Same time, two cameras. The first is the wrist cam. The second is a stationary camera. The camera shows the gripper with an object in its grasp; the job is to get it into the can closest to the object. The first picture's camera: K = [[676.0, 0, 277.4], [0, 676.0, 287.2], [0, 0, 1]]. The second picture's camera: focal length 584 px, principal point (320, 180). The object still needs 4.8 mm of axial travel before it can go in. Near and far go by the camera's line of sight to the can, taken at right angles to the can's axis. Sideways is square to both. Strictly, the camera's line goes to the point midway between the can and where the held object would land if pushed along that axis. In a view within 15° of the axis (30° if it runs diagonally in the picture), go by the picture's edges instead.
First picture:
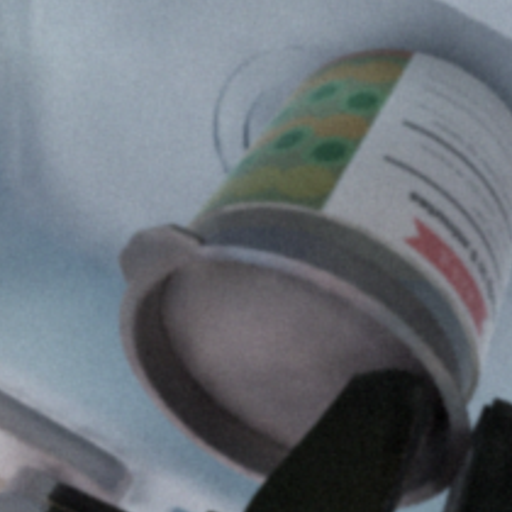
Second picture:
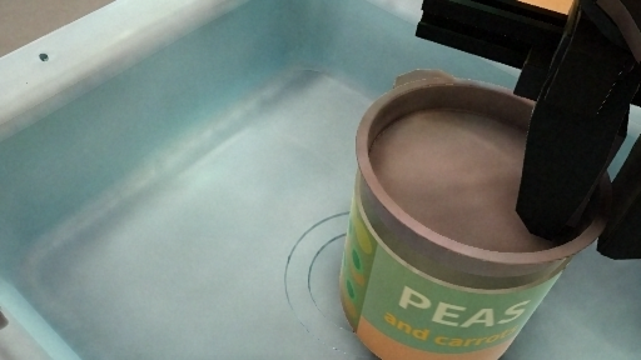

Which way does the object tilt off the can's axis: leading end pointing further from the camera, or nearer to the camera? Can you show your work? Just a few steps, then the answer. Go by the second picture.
If it were straight, the object would be seen about 43° from end-on
It's seen about 47° from end-on
Its rear end leans 47 - 43 = 4° further from the camera, so its leading end points nearer to the camera
Answer: nearer
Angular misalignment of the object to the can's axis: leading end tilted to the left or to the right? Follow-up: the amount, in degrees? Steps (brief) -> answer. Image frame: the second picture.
Leading end at (471, 184)
10 mm back along its center line: (482, 158)
If it were straight, that would be at (481, 159)
The difference has a component of 0.6 px to the right
At about 3.98 px/mm, that's 0.6 / 3.98 = 0.2 mm
Its rear end leans asin(0.2 / 10) = 1° that way, so its leading end points to the left
Answer: 1 degree left
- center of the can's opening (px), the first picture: (312, 334)
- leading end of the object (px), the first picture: (302, 355)
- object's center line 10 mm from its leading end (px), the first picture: (282, 394)
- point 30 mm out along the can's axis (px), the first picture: (244, 465)
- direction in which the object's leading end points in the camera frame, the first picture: [0.39, -0.63, 0.67]
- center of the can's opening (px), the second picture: (468, 193)
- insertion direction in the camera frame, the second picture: [-0.06, 0.64, 0.77]
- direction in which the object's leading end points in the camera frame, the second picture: [-0.10, 0.68, 0.73]
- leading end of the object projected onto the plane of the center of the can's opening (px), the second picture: (467, 195)
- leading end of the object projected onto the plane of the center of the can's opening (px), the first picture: (312, 337)
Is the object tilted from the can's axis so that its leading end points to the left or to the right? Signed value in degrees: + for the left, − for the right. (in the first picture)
0
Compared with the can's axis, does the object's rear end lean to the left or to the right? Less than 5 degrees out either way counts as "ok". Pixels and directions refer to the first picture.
ok
